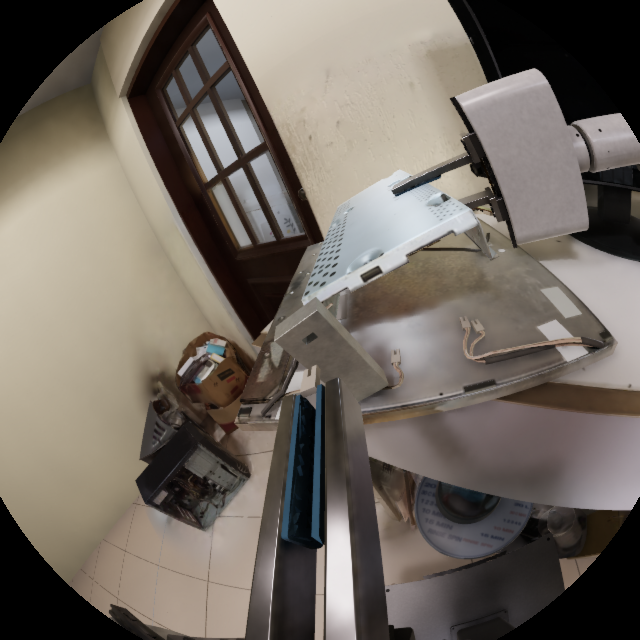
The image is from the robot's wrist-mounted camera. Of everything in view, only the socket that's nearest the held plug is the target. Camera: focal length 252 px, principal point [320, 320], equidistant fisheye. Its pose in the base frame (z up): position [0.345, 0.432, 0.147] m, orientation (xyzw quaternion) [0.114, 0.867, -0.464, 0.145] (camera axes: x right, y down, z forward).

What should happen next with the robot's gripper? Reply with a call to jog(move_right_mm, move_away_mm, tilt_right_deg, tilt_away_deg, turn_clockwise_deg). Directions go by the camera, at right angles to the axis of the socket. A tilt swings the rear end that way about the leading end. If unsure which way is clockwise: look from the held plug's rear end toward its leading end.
jog(-0.3, 5.4, 6, 7, -7)

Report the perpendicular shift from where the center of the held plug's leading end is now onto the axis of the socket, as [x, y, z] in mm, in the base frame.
[2.1, 0.0, -5.0]

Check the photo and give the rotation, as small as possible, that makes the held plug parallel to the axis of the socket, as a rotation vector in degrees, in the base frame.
[-9, 0, 4]

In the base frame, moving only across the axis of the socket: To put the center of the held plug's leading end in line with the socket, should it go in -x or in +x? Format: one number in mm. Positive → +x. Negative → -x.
2.1

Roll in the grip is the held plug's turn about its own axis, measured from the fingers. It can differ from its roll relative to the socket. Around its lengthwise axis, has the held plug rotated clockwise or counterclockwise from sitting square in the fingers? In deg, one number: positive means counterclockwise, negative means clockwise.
2.7
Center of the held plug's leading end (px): [312, 370]
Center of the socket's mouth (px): [309, 338]
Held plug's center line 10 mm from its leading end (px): [310, 386]
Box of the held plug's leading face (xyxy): [303, 364, 320, 375]
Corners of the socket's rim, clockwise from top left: [301, 340], [313, 332], [318, 337], [306, 344]
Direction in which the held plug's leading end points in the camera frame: [0.05, -0.44, 0.90]
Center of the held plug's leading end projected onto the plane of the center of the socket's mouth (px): [309, 329]
